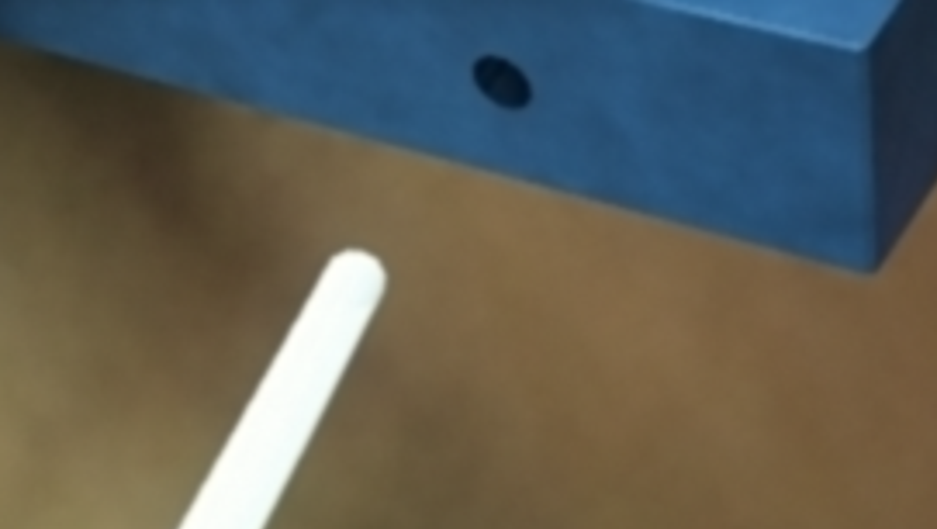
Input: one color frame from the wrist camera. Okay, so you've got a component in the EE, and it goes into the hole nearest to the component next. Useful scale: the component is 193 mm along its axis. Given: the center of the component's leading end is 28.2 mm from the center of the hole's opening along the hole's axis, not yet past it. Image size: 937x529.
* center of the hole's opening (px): (502, 82)
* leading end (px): (355, 280)
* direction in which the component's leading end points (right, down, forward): [0.28, -0.51, 0.81]
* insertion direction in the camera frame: [0.56, -0.74, 0.36]
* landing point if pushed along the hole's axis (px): (503, 86)
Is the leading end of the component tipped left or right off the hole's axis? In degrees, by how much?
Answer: left, 4 degrees
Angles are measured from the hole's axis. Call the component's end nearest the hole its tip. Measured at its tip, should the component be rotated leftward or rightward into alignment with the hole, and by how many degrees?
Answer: Rightward, 4°
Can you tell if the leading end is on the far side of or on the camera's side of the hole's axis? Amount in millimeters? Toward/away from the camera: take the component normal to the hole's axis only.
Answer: far side, 0.3 mm
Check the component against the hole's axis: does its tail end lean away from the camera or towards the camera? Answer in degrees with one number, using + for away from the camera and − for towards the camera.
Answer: -33
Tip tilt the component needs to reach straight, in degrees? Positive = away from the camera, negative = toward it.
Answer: -33°
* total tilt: 33 degrees
